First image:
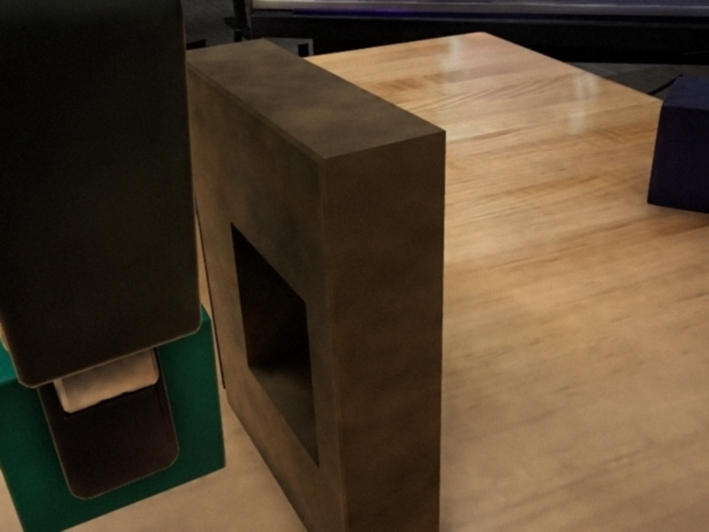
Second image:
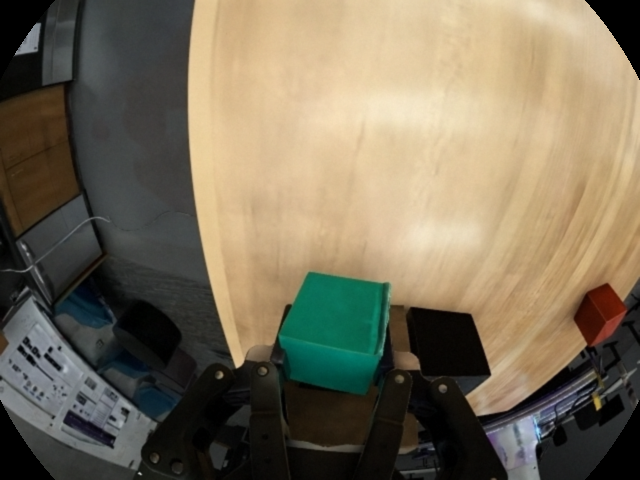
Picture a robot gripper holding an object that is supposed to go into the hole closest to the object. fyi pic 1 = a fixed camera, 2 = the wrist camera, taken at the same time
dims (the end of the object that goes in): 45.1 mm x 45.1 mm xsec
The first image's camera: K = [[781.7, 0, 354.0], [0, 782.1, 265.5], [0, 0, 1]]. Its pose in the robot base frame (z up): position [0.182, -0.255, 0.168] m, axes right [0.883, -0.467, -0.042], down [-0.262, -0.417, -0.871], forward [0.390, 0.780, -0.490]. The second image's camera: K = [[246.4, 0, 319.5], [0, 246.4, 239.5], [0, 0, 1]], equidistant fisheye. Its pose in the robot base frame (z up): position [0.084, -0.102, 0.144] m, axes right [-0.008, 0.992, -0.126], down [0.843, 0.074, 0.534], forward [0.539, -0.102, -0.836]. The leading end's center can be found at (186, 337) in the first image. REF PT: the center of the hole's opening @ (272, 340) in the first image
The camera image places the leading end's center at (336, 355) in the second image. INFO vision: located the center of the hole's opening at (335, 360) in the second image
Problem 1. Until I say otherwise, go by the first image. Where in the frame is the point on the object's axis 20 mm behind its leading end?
(100, 364)

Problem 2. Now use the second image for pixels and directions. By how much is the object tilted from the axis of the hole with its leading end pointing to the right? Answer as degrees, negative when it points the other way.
1

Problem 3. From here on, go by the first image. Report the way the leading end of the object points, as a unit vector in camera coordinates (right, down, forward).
[0.88, -0.26, 0.40]

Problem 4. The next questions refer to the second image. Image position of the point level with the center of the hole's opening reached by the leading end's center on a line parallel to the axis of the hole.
(334, 370)

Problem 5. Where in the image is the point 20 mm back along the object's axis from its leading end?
(337, 337)

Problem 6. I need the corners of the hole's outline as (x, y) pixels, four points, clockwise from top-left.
(306, 330), (369, 335), (369, 394), (294, 386)

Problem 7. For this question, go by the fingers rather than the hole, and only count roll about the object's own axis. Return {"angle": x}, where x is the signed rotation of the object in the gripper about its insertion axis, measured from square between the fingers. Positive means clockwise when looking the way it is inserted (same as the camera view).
{"angle": 10}

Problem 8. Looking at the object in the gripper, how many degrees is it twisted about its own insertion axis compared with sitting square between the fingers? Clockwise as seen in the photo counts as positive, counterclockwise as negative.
10°

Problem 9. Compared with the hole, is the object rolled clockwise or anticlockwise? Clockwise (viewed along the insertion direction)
Clockwise

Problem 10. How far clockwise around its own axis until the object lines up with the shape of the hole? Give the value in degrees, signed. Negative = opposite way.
-8

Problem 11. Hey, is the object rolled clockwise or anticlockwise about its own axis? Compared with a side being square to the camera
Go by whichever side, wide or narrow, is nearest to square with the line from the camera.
Clockwise

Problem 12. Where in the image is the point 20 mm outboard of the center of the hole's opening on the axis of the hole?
(337, 345)

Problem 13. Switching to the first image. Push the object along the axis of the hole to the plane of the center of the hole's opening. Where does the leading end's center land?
(268, 312)

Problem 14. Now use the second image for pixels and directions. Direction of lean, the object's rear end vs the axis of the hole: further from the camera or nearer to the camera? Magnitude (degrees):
0°

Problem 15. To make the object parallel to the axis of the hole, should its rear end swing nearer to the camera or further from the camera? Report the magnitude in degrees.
0°

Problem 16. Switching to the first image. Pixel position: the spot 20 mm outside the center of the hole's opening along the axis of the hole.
(195, 365)

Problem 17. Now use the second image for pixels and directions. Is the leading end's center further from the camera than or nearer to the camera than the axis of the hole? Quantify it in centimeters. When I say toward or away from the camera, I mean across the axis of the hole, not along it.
Nearer, 0.8 cm

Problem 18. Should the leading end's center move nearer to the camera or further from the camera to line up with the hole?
Further

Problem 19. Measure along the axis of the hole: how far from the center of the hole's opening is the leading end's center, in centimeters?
2.1 cm

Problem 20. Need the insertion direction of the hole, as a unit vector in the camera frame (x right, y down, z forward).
[-0.01, 0.84, 0.54]
